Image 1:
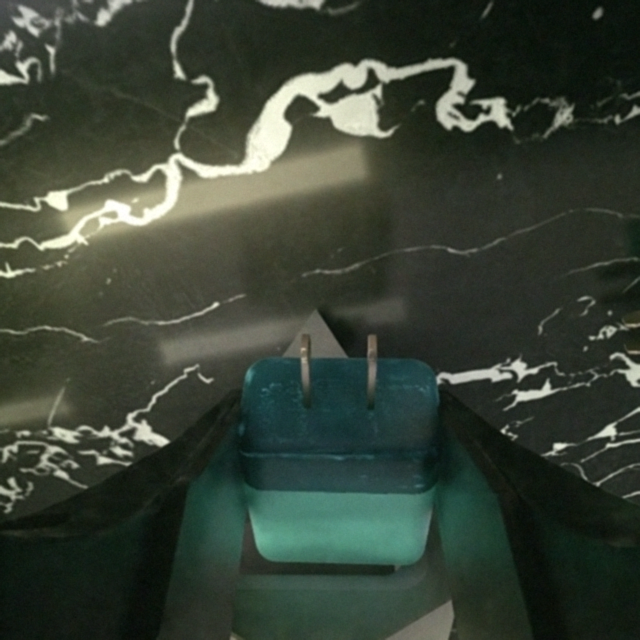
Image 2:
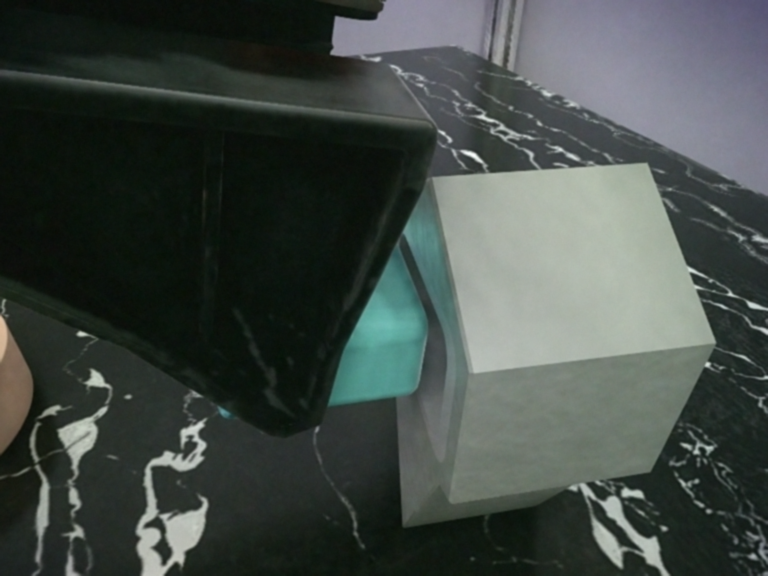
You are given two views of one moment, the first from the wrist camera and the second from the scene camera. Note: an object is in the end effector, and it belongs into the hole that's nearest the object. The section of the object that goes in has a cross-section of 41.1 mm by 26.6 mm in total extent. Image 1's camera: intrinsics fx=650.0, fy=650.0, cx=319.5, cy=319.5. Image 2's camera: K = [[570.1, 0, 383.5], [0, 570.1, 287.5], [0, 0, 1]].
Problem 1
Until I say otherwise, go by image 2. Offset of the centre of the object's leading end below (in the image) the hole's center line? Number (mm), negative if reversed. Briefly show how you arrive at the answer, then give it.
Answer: Leading end at x=405, y=305, hole at x=417, y=328
Gap along the axis ≈ 1.5 mm
Pushed straight in, it lands at x=411, y=304
Its miss has a component of 24.6 px up in the image
Scale that way ≈ 4.13 px/mm
Offset = 24.6 / 4.13 = 6.0 mm
Final answer: -6.0

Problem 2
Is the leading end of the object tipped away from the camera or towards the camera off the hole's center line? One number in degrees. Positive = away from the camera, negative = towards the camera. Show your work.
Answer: If it were straight, the object would be seen about 79° from end-on
It's seen about 76° from end-on
Its tail end leans 79 - 76 = 3° towards the camera, so its leading end points away from the camera
Final answer: 3

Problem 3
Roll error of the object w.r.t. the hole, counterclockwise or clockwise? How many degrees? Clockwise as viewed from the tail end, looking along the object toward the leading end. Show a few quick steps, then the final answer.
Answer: Across its leading end, its midline runs from x=400, y=340 to x=410, y=265
Matched to the hole, that would run from x=401, y=342 to x=409, y=264
So it's rolled about 2° clockwise
Final answer: 2 degrees clockwise

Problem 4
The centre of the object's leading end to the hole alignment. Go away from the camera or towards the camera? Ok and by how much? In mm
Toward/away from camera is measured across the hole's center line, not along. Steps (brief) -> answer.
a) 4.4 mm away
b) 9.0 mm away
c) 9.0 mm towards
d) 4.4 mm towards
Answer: Image 2: leading end at x=405, y=305, hole at x=417, y=328
Image 1: leading end at x=340, y=520, hole at x=312, y=518
Let g be the gap along the axis, d the offset away from image 2's camera, and s the offset downward in image 2
s ≈ -6.0 mm
In image 2 it looks 2.3 mm out along the axis: 0.98 g + 0.21 d = 2.3
In image 1 it looks 7.2 mm across the axis (right is positive): 0.77 d - 0.64 s = 7.2
Solving: g = 1.4 mm, d = 4.4 mm
Final answer: d

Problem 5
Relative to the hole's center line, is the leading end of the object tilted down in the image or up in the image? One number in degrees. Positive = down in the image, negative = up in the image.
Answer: 1
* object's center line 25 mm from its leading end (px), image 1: x=340, y=459
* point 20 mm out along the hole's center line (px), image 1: x=311, y=467
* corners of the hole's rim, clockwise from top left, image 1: x=229, y=468, x=396, y=469, x=408, y=575, x=214, y=574
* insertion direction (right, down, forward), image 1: [0.00, 0.78, 0.62]
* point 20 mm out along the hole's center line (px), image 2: x=333, y=338
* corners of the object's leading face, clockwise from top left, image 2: x=391, y=220, x=433, y=322, x=419, y=398, x=384, y=293
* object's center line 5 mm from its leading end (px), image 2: x=385, y=307
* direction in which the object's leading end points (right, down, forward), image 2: [0.97, -0.08, 0.21]
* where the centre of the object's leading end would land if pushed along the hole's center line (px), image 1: x=340, y=523
